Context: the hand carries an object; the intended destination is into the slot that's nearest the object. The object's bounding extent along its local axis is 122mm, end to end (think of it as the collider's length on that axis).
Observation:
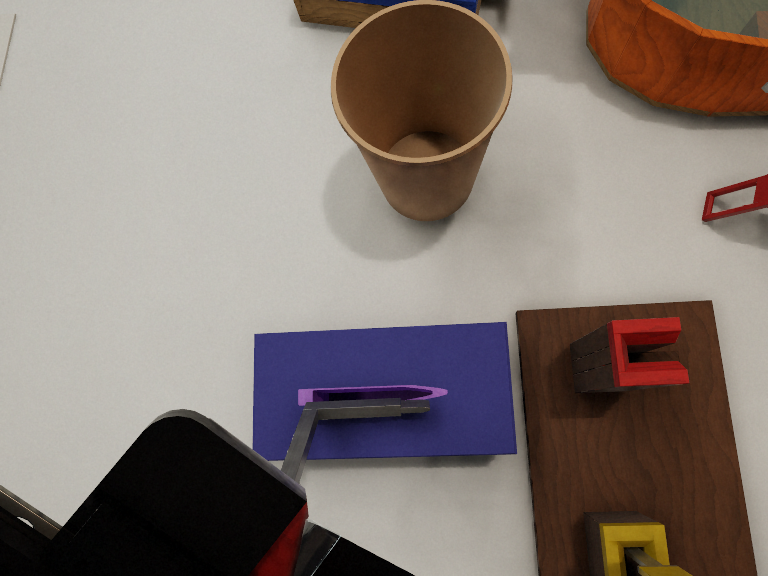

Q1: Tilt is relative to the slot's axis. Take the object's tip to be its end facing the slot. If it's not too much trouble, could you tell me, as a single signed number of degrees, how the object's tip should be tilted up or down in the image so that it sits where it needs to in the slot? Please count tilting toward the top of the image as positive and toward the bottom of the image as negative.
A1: -27°

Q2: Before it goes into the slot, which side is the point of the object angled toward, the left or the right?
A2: It's angled toward the left.

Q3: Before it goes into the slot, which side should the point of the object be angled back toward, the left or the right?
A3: It should be angled back toward the right.

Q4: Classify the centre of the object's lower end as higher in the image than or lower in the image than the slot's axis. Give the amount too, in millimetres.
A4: 4.2 mm lower

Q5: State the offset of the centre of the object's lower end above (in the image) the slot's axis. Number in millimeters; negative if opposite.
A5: -4.2

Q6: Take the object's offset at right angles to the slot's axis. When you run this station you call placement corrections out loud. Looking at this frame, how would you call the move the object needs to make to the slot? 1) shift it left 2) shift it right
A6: 2

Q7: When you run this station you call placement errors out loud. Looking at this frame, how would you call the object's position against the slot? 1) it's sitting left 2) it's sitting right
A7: 1
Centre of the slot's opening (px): x=371, y=394
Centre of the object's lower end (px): x=367, y=404
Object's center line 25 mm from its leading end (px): x=363, y=434
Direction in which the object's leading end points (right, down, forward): [0.03, -0.25, 0.97]
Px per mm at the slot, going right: 2.3

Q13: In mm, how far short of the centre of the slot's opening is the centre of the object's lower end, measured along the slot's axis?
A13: Can't tell exactly when looking along the axis: probably 2 to 28 mm. A look from the side would settle it.
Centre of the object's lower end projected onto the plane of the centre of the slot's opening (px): x=369, y=404
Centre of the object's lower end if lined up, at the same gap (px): x=369, y=394
